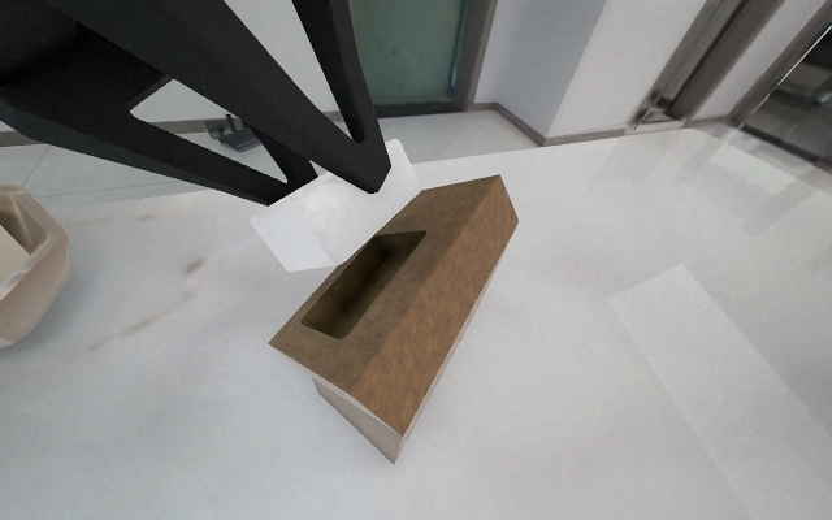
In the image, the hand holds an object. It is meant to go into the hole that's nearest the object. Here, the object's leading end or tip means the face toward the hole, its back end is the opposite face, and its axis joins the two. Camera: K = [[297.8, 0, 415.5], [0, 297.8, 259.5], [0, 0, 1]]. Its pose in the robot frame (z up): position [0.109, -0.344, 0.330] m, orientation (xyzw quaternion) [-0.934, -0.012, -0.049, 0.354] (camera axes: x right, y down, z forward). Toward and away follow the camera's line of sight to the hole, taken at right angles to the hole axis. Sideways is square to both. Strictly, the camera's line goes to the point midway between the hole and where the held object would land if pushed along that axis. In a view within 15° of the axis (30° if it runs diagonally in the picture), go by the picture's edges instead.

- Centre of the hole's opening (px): (364, 276)
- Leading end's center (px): (360, 229)
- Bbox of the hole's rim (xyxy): [297, 230, 429, 342]
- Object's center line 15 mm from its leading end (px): (339, 194)
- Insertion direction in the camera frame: [0.49, 0.71, 0.51]
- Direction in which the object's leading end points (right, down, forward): [0.43, 0.81, 0.41]
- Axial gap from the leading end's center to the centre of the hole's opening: 17.6 mm
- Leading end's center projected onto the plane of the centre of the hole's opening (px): (384, 261)
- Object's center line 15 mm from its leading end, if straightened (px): (336, 197)
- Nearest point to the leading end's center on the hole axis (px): (338, 245)
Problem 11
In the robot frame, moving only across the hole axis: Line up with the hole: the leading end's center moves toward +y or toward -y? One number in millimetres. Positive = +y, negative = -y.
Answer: -5.2
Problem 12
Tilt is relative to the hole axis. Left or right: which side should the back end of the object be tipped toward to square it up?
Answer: Left
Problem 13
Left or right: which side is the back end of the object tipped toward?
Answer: Right
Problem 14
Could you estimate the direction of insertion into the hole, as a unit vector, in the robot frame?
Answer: [0.57, -0.20, -0.80]
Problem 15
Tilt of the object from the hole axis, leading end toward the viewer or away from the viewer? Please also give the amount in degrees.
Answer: Toward, 5.1°
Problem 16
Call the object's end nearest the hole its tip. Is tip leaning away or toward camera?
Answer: toward
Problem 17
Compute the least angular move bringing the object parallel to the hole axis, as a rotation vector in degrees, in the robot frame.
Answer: [6, -3, 5]
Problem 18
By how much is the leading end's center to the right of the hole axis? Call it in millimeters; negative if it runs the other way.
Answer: 10.5
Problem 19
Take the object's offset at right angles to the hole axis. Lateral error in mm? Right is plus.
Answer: 10.5 mm
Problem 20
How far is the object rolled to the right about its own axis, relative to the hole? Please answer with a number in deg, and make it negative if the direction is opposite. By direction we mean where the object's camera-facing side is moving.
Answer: 9.6
